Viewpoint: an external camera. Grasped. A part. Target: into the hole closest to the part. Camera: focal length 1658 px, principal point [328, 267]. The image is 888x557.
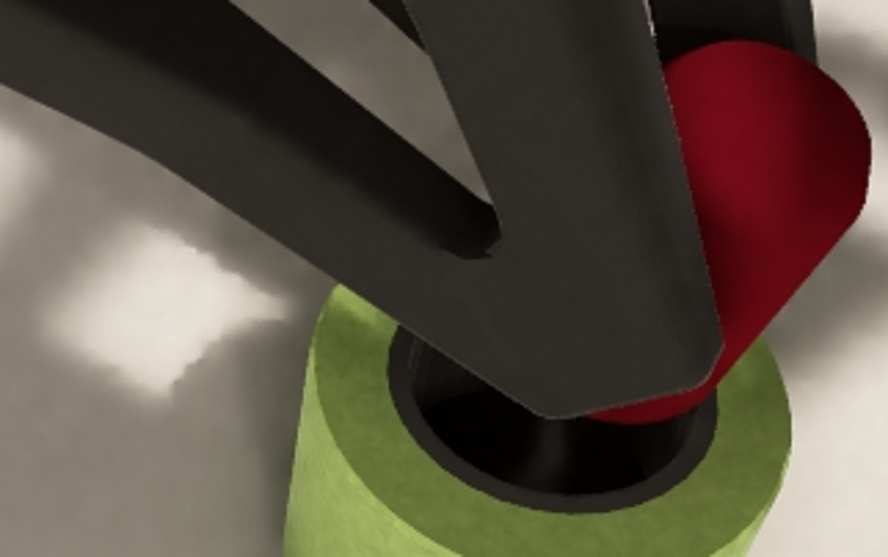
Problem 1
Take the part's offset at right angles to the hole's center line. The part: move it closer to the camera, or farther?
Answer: Closer
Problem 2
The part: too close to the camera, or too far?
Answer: Too far
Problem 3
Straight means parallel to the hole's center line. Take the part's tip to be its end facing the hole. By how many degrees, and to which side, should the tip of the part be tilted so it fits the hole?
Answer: 12° to the right
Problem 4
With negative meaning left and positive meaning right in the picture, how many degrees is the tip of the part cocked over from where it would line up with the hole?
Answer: -12°
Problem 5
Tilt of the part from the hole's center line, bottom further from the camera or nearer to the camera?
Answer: further
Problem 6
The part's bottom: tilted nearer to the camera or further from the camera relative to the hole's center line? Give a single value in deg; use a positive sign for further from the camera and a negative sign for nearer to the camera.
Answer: +6
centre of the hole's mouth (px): [552, 376]
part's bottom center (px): [607, 321]
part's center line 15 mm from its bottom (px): [698, 208]
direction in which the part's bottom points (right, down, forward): [-0.26, 0.52, 0.81]
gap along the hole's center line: 5.4 mm
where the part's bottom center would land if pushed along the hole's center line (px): [591, 367]
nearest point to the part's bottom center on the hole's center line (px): [567, 330]
